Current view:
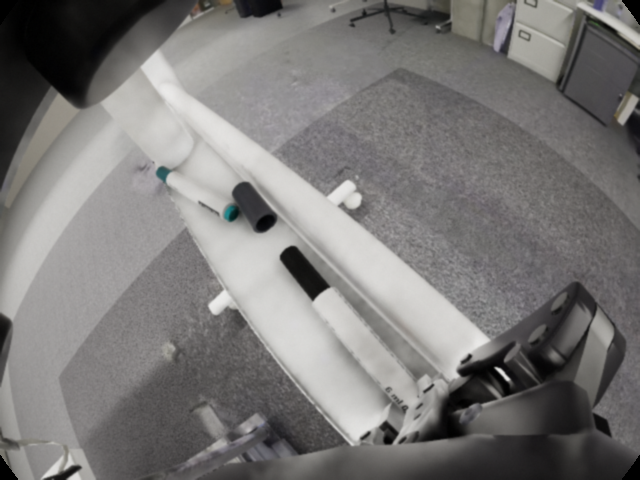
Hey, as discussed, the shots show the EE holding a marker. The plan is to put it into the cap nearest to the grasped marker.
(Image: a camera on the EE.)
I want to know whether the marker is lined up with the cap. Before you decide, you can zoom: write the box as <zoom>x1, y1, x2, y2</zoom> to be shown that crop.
<zoom>230, 210, 340, 320</zoom>
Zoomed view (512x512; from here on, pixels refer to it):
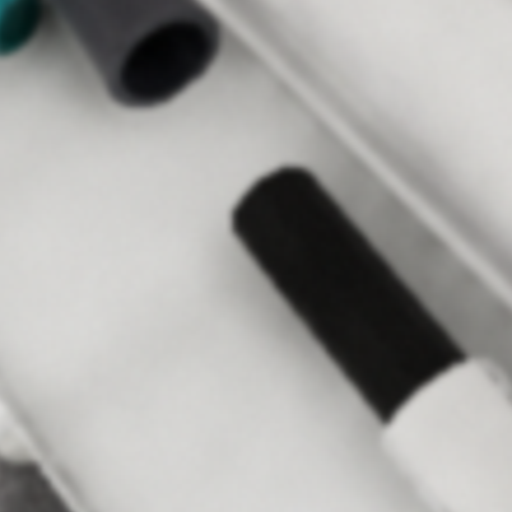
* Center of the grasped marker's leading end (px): (270, 200)
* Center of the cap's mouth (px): (163, 58)
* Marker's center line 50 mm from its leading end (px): (492, 471)
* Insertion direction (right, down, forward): [-0.58, -0.67, 0.46]
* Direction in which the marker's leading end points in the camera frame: [-0.60, -0.65, 0.46]
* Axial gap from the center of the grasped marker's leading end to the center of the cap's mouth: 30 mm
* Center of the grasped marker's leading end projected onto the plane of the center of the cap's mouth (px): (168, 63)
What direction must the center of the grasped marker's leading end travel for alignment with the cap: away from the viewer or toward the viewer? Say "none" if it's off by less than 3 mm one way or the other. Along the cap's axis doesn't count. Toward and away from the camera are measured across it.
none
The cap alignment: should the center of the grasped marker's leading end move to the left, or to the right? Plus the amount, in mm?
0 mm
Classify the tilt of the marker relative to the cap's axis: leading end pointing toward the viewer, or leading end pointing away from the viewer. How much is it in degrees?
Away, 0.3°
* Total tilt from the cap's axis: 1.5°
